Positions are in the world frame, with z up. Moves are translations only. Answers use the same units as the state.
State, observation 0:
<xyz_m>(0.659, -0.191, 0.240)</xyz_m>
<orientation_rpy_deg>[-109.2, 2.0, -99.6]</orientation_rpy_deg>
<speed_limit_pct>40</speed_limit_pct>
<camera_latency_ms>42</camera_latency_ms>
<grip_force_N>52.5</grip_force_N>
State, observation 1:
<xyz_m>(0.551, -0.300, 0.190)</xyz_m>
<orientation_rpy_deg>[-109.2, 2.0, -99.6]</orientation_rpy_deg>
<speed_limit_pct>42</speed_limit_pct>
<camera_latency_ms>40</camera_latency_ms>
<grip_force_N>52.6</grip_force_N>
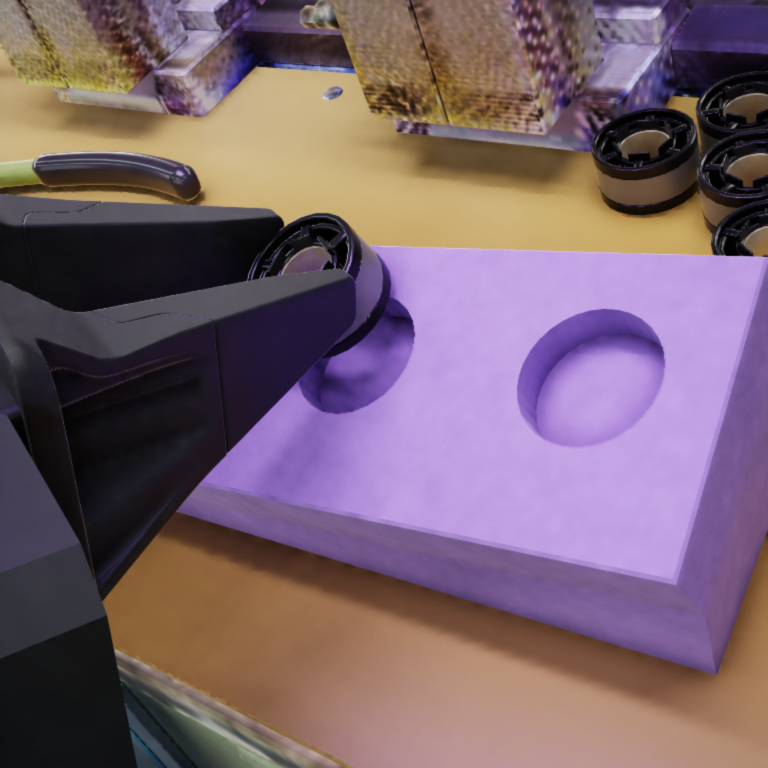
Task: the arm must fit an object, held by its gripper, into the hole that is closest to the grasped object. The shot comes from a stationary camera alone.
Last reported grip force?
52.6 N

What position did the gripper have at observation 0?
(0.659, -0.191, 0.240)

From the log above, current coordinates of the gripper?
(0.551, -0.300, 0.190)
